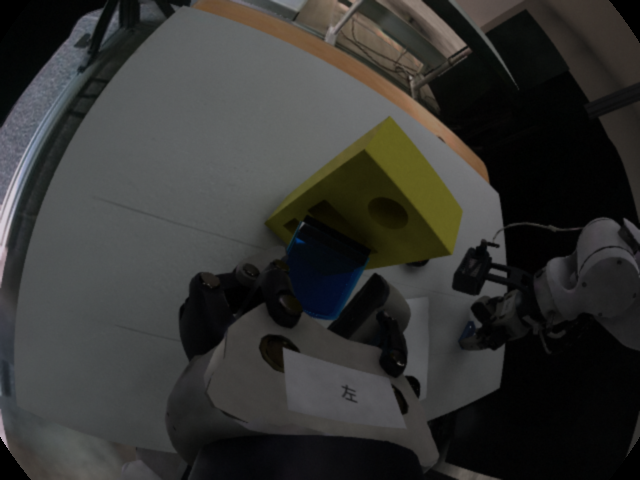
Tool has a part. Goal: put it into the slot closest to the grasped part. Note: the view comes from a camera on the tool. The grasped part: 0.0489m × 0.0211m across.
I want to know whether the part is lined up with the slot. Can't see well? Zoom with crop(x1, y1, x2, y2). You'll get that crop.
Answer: crop(240, 170, 410, 340)
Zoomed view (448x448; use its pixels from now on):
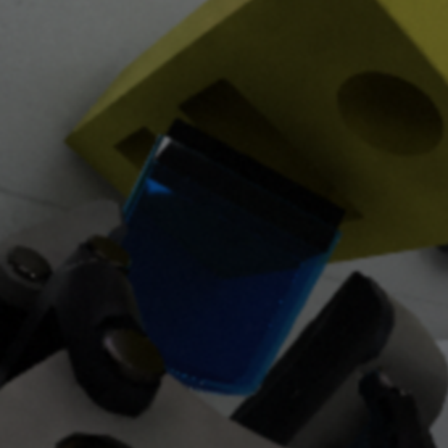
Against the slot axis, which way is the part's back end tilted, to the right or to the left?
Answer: Right
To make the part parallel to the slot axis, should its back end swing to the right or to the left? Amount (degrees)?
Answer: Left, 5°
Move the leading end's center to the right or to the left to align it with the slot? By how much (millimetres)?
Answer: Right, 2.0 mm
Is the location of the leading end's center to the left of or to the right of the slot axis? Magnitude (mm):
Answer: Left, 2.0 mm
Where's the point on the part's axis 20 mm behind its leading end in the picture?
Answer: (219, 241)
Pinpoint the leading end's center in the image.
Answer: (255, 170)
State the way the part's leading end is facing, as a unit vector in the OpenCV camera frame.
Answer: [0.45, -0.85, 0.28]
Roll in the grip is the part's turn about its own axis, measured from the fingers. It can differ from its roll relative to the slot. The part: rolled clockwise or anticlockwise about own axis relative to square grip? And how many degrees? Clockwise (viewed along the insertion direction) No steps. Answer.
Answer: Anticlockwise, 8°
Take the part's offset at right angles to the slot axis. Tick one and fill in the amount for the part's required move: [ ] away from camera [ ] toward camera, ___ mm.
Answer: Away from camera, 3.0 mm
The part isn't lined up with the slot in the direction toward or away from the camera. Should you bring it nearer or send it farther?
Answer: Farther
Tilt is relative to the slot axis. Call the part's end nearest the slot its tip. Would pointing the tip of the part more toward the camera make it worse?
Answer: Yes
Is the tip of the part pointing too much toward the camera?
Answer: Yes
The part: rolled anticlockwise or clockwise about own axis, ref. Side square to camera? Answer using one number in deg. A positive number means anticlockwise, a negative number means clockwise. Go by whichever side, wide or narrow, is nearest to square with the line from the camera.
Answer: -6
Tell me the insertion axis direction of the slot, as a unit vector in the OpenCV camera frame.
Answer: [0.49, -0.74, 0.47]
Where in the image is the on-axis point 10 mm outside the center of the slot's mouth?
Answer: (252, 189)
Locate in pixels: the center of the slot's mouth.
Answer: (270, 161)
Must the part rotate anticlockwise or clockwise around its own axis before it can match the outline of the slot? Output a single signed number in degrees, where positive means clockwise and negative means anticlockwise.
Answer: +18
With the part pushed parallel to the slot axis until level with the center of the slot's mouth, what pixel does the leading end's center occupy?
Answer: (267, 151)
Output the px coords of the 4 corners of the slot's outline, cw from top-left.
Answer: (175, 106), (224, 76), (365, 217), (307, 230)
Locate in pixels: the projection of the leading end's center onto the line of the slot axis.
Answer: (258, 180)
